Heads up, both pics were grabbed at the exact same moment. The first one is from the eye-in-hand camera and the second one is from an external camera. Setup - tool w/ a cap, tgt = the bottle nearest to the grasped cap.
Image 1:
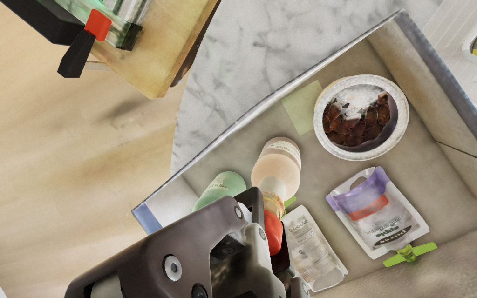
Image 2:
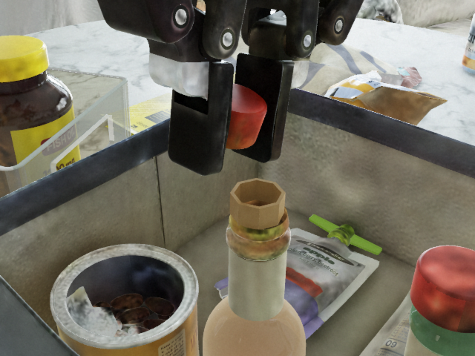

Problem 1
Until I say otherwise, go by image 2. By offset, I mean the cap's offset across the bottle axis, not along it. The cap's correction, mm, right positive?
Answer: 13 mm

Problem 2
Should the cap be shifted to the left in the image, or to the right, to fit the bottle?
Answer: It should be shifted to the right.

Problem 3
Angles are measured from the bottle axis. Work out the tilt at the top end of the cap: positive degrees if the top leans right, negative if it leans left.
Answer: +15°
